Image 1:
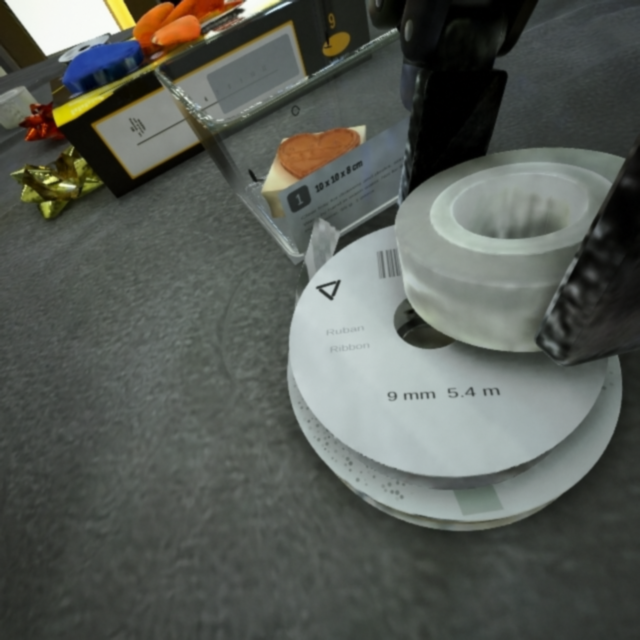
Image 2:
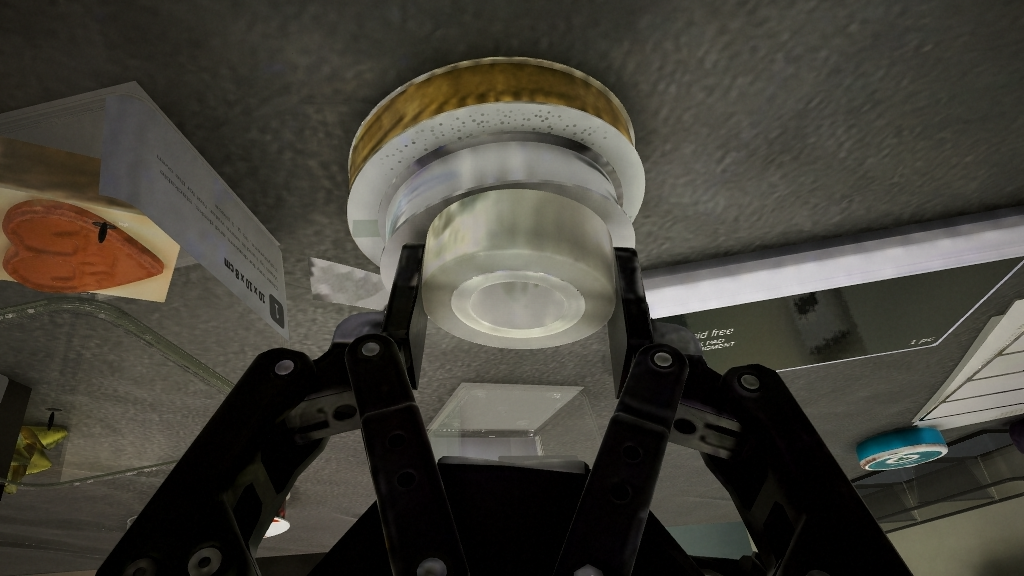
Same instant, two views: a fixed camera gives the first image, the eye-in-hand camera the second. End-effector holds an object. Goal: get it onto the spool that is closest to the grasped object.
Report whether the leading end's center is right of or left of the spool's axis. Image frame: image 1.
right
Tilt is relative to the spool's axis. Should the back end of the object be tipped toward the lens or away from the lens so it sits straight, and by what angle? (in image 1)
Toward the lens, 8°
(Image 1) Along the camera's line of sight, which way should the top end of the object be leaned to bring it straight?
Toward the camera
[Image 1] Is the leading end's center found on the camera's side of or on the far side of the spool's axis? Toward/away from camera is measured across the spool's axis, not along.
far side
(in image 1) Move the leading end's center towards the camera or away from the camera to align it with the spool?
towards
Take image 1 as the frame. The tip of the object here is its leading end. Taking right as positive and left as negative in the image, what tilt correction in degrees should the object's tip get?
-4°
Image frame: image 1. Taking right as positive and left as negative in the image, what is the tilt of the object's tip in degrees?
4°
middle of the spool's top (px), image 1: [428, 318]
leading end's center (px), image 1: [505, 268]
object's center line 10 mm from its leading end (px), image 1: [508, 237]
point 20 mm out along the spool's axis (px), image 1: [427, 270]
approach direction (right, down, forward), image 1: [0.25, 0.56, 0.79]
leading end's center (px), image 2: [515, 248]
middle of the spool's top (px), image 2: [509, 266]
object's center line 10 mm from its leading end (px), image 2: [514, 277]
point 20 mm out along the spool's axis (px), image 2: [517, 320]
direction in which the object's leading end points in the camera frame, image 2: [0.03, -0.85, 0.52]
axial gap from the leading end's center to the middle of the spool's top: 7.8 mm
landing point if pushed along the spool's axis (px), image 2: [512, 226]
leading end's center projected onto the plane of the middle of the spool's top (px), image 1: [501, 287]
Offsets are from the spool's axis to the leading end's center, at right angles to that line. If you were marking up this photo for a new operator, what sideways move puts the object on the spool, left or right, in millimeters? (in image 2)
Left, 2.7 mm
